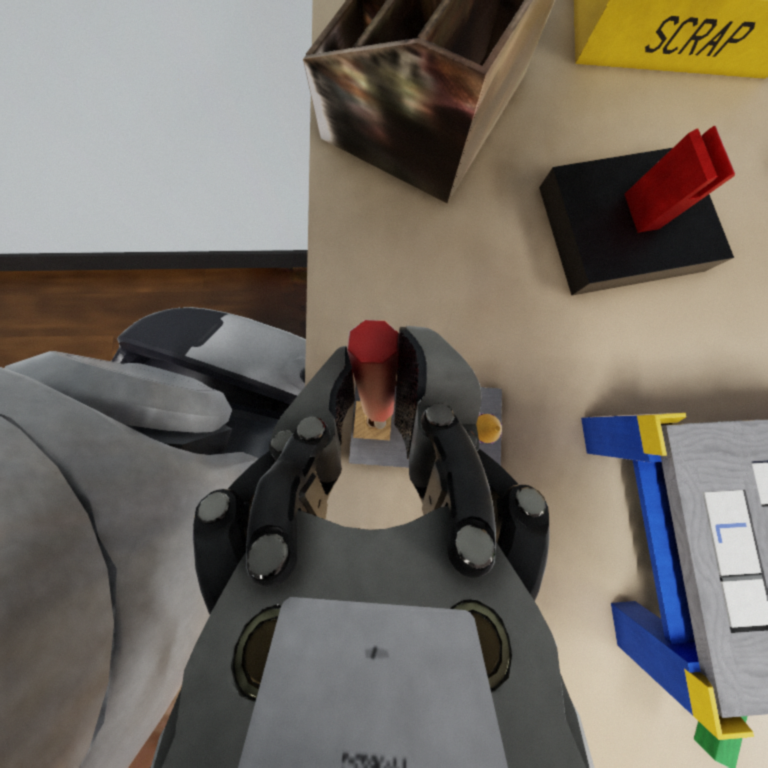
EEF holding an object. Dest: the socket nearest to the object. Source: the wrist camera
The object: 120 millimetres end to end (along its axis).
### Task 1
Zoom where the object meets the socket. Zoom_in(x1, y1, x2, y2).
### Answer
zoom_in(350, 380, 450, 480)
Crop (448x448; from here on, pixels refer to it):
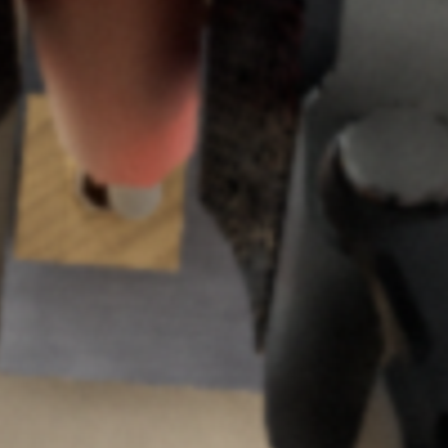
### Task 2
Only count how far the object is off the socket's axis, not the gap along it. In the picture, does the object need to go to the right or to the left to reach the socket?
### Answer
It needs to go to the left.
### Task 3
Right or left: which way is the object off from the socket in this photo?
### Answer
It's off to the right.
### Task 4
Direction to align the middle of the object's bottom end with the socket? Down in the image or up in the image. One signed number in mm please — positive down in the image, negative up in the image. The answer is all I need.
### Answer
-2.5
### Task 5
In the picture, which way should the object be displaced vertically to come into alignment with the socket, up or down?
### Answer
Up
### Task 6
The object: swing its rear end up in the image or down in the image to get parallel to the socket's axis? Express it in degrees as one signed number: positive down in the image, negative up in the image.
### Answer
14
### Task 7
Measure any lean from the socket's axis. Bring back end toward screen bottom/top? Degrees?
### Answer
Toward screen bottom, 14°
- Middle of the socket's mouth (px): (102, 181)
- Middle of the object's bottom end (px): (134, 195)
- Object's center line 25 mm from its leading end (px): (131, 153)
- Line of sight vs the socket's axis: 2°
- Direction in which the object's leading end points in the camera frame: [0.01, 0.37, 0.93]
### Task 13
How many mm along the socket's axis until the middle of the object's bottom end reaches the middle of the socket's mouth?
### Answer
Unclear when looking along the axis: roughly 13 to 38 mm. A look from the side would help.
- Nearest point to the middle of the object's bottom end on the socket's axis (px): (98, 179)
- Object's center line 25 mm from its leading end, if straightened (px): (134, 194)
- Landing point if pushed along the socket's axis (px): (134, 195)
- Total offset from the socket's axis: 6.4 mm
